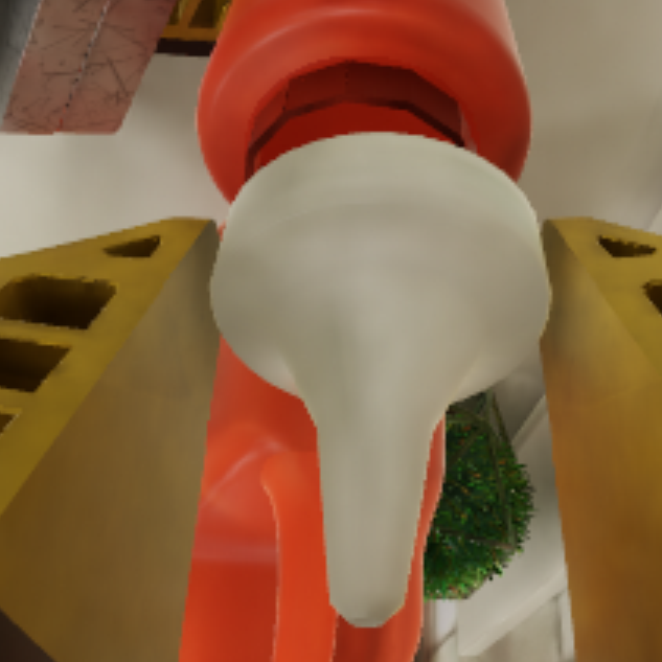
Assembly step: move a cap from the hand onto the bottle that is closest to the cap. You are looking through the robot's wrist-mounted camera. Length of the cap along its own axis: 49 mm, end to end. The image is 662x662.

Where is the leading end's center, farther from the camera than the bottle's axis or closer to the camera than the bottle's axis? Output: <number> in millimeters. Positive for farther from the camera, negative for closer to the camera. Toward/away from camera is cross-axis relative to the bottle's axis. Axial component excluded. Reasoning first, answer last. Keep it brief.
Leading end at [381, 251], bottle at [360, 193]
Gap along the axis ≈ 14.6 mm
Pushed straight on, it lands at [382, 180]
Its miss has a component of 13.7 px closer to the camera
Scale that way ≈ 5.24 px/mm
Offset = 13.7 / 5.24 = 2.6 mm
Final answer: -2.6
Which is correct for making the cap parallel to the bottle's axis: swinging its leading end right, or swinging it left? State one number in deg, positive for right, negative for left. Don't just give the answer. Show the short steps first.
Leading end at [381, 251]
30 mm back along its center line: [373, 449]
If it were straight, that would be at [378, 451]
The difference has a component of 5.1 px left
At about 9.95 px/mm, that's 5.1 / 9.95 = 0.5 mm
Its tail end leans asin(0.5 / 30) = 1° that way, so its leading end points right
Final answer: -1
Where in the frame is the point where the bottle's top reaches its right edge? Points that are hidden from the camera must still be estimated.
[479, 195]
